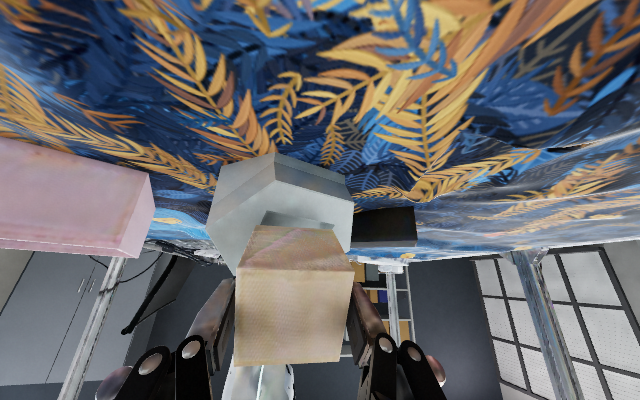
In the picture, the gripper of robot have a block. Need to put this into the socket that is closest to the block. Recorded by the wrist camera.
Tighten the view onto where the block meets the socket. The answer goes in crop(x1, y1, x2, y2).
crop(150, 150, 370, 370)
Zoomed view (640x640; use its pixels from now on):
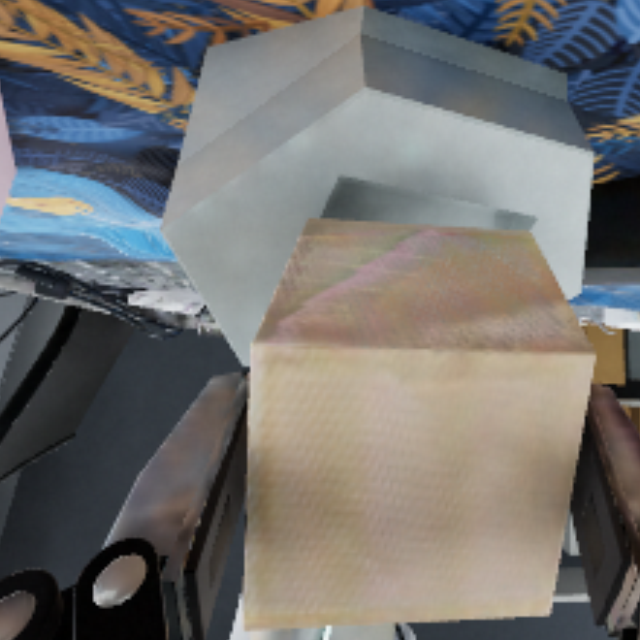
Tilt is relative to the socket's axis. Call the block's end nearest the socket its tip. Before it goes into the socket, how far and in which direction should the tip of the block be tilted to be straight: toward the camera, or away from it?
26° toward the camera
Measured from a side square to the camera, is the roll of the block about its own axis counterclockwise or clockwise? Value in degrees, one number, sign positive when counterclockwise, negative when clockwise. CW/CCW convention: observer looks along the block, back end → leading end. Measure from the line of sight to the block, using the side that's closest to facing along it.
-6
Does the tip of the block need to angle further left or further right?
Further left
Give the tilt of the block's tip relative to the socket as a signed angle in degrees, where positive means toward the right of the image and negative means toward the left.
+3°
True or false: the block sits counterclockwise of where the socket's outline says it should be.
True.
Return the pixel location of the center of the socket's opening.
(405, 268)
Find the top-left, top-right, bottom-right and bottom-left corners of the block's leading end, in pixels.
(307, 216), (531, 230), (504, 419), (297, 418)
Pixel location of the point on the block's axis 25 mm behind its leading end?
(414, 382)
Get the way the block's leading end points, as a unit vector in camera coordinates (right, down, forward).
[-0.14, -0.24, 0.96]
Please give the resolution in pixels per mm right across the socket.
3.4
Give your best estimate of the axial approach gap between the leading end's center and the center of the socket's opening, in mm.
19.8 mm
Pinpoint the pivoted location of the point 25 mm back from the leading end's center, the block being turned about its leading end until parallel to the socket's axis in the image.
(424, 413)
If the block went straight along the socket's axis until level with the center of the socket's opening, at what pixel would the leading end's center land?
(405, 269)
